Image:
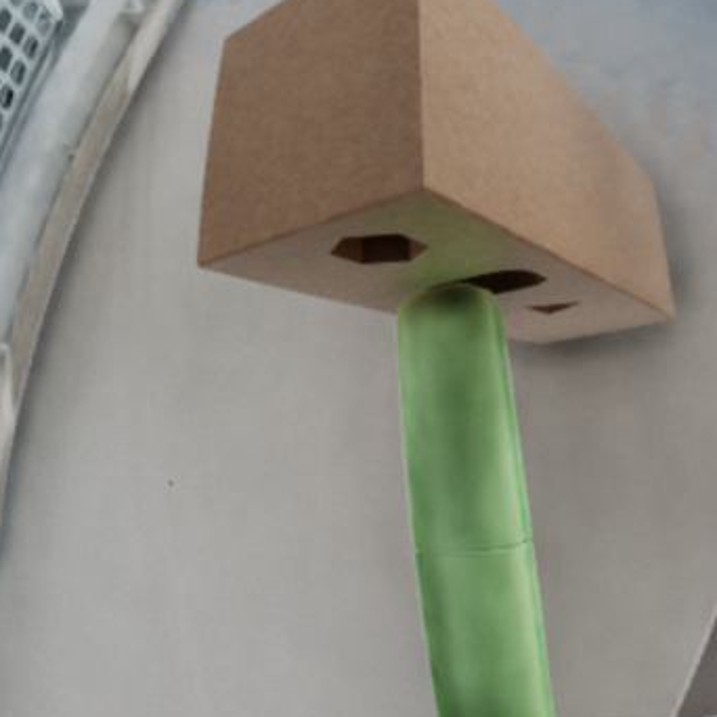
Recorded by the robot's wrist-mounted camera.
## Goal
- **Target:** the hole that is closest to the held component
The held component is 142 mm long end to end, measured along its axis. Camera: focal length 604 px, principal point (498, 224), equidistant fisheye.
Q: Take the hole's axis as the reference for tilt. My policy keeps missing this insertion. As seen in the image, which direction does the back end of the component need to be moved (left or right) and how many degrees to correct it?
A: Left, 2 degrees
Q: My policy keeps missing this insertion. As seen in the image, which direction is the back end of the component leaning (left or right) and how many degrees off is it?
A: Right, 2 degrees
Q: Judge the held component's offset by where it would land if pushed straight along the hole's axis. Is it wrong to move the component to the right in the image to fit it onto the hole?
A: No
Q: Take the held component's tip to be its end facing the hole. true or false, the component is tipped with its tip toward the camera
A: false
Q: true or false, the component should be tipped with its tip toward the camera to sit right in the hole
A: true
